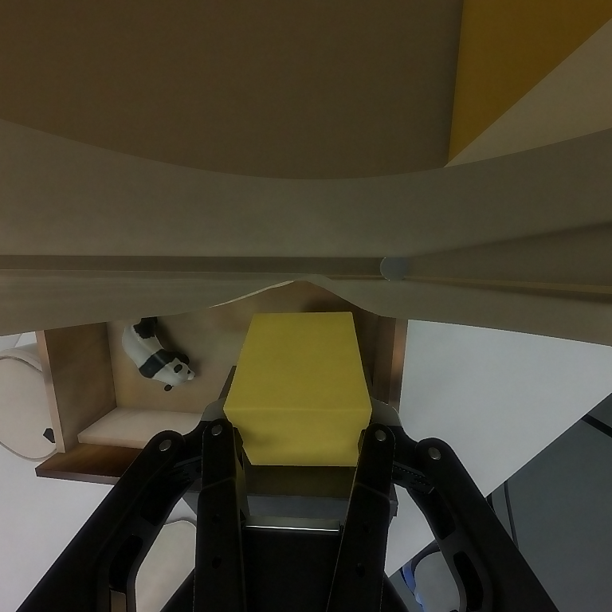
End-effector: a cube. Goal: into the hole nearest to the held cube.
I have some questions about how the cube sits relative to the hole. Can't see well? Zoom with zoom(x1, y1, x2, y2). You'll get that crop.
zoom(160, 330, 390, 560)
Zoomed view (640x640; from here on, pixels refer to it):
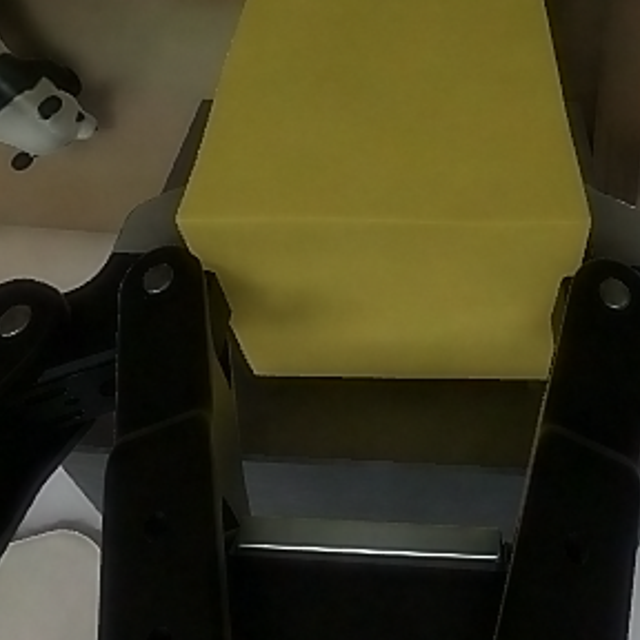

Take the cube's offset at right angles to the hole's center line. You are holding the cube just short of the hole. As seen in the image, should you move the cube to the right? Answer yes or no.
No

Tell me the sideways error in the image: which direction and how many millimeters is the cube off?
Right, 2.4 mm

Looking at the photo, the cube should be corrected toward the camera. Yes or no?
No

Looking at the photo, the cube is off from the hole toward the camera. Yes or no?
Yes

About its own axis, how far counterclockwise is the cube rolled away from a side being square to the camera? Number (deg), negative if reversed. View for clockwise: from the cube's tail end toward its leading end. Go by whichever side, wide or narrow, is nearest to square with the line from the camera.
-7.0

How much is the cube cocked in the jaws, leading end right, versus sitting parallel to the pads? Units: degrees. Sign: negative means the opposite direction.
1.7

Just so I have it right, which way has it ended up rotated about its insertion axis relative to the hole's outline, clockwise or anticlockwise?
Anticlockwise

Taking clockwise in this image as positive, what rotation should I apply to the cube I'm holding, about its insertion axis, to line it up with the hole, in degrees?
+1.5°

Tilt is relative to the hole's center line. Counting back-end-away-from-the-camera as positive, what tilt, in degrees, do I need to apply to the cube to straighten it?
5.4 degrees

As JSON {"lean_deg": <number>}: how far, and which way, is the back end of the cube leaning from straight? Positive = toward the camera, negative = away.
{"lean_deg": 5.4}

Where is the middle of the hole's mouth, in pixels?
(395, 235)

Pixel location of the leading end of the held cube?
(405, 230)

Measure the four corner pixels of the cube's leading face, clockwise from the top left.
(301, 122), (518, 121), (552, 382), (253, 378)

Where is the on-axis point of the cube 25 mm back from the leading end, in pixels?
(399, 170)

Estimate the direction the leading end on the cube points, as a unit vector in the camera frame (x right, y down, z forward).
[0.05, 0.79, 0.61]

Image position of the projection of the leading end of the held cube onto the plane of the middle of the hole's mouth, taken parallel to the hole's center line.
(406, 238)

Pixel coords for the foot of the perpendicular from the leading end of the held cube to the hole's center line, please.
(394, 228)
